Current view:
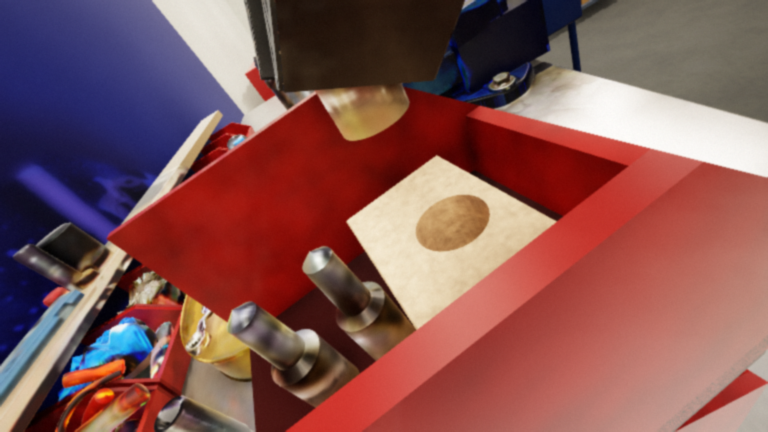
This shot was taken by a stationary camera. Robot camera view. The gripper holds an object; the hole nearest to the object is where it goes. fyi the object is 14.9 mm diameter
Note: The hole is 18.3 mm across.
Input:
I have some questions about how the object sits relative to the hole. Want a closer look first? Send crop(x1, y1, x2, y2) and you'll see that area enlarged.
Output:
crop(300, 80, 530, 310)
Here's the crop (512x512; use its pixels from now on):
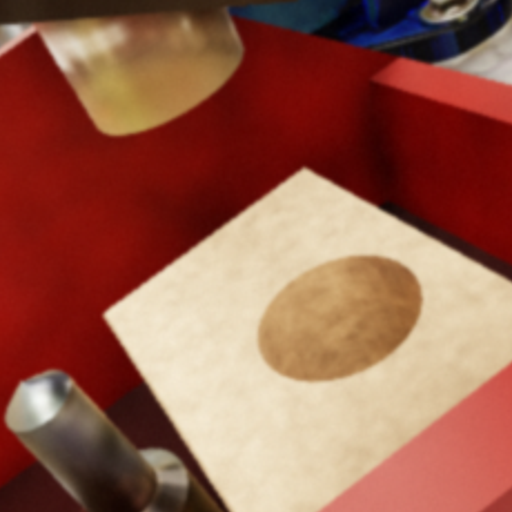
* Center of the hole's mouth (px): [335, 314]
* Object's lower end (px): [167, 83]
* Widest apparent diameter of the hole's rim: 174 px
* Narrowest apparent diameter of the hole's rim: 114 px
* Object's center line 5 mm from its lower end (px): [141, 34]
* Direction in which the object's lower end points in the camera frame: [0.44, 0.68, 0.59]
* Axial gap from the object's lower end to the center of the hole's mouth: 29.7 mm
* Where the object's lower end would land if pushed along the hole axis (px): [289, 306]
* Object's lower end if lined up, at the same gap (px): [217, 77]
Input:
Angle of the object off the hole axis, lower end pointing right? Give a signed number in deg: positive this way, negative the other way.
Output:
-1
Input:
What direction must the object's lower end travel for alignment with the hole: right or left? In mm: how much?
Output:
Right, 4.1 mm
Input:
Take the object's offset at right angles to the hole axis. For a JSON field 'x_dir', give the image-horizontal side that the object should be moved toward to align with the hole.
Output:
right
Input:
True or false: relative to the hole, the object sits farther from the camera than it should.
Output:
True
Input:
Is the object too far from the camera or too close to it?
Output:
Too far from the camera, by 4.7 mm.
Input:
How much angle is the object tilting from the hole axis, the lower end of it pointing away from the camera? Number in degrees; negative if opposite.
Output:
1
